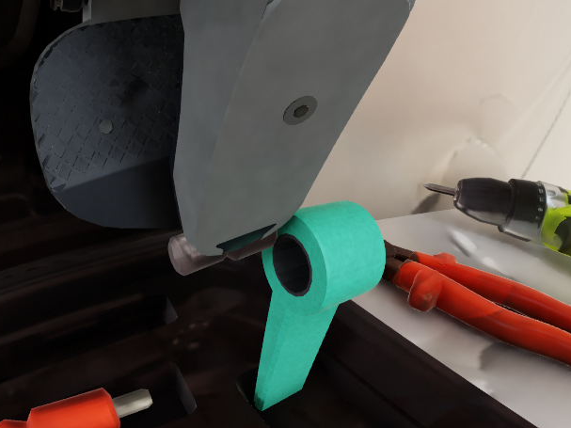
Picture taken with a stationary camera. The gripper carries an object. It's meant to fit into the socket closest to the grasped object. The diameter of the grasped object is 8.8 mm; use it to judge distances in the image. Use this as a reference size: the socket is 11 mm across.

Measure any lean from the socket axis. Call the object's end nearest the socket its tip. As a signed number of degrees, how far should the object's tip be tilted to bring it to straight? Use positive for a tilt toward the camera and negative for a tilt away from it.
-2.8°
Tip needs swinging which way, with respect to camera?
Away from the camera.
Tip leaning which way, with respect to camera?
Toward the camera.
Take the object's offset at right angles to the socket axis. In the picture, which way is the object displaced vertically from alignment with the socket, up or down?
Up
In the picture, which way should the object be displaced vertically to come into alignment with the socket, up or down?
Down
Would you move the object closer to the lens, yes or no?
Yes
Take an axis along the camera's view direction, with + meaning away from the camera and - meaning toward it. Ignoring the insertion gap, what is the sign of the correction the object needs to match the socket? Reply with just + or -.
-
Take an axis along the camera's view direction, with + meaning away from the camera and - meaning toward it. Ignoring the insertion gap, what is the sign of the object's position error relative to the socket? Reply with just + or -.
+
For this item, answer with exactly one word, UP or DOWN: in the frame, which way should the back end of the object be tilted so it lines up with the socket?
UP
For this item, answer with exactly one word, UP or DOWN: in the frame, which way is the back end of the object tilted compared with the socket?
DOWN
